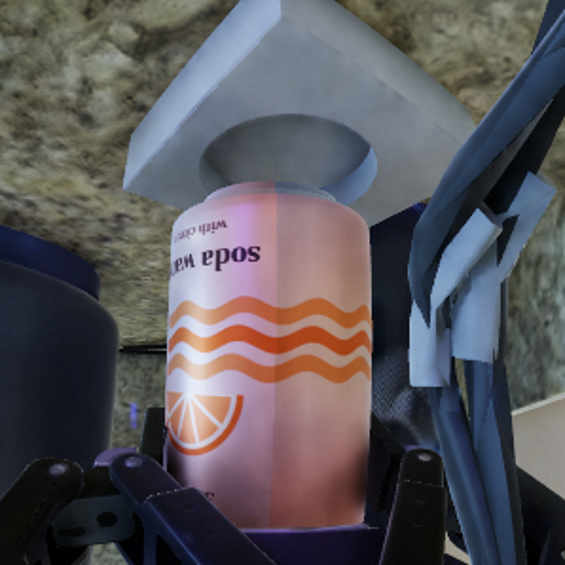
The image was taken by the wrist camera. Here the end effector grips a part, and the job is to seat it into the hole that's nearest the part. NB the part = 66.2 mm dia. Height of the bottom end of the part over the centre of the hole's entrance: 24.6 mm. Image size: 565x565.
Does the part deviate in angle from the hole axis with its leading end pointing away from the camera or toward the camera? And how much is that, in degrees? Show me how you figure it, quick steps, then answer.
If it were straight, the part would be seen about 58° from end-on
It's seen about 71° from end-on
Its back end leans 71 - 58 = 13° away from the camera, so its leading end points toward the camera
Answer: toward, 13 degrees
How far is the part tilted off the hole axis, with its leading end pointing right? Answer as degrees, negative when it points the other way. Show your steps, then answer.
Leading end at [270, 205]
50 mm back along its center line: [269, 353]
If it were straight, that would be at [272, 347]
The difference has a component of 3.7 px left
At about 3.18 px/mm, that's 3.7 / 3.18 = 1.2 mm
Its back end leans asin(1.2 / 50) = 1° that way, so its leading end points right
Answer: 1
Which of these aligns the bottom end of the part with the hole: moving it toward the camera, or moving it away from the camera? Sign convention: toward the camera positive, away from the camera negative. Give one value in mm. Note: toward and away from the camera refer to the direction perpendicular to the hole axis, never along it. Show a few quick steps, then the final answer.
Leading end at [270, 205], hole at [288, 174]
Gap along the axis ≈ 24.6 mm
Pushed straight in, it lands at [269, 149]
Its miss has a component of 25.2 px toward the camera
Scale that way ≈ 1.56 px/mm
Offset = 25.2 / 1.56 = 16.2 mm
Answer: -16.2
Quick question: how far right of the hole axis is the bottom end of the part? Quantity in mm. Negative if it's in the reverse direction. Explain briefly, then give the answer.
Leading end at [270, 205], hole at [288, 174]
Gap along the axis ≈ 24.6 mm
Pushed straight in, it lands at [269, 149]
Its miss has a component of 17.9 px left
Scale that way ≈ 2.61 px/mm
Offset = 17.9 / 2.61 = 6.9 mm
Answer: -6.9
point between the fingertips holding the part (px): [259, 427]
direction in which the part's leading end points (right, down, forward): [0.03, -0.99, 0.13]
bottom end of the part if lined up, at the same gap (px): [290, 228]
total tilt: 13 degrees
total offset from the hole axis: 17.5 mm
